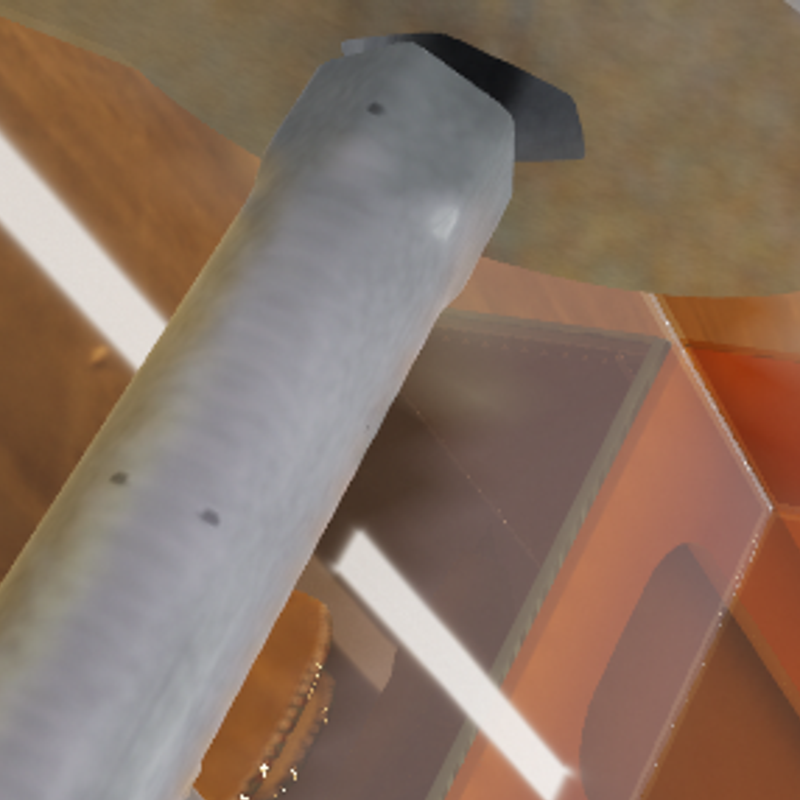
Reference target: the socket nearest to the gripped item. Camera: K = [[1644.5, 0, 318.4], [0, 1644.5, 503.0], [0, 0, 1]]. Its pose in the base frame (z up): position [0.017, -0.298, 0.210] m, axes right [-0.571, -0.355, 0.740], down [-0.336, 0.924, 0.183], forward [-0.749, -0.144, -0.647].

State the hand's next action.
Tilt the gripped item's tail end 6.8° to the right and 20.5° further from the camera, pivoting on its leading end. Move the gripped item 2.5 mm to the right and 9.9 mm further from the camera. Then slide it straight in.

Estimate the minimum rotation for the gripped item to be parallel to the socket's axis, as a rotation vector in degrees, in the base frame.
[-8, 0, 20]

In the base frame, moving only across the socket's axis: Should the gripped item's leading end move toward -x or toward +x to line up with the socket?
-x

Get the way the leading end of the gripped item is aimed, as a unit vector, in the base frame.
[-0.34, -0.93, -0.14]

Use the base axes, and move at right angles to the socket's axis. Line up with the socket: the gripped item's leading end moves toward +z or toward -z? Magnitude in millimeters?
4.7 mm -z
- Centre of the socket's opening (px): (464, 101)
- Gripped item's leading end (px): (416, 132)
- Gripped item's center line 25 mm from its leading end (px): (266, 388)
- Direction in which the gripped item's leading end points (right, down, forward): [0.42, -0.77, 0.48]
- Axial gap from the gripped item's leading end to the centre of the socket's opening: 7.7 mm
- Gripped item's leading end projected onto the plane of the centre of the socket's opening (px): (453, 38)
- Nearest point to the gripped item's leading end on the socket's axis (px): (430, 188)
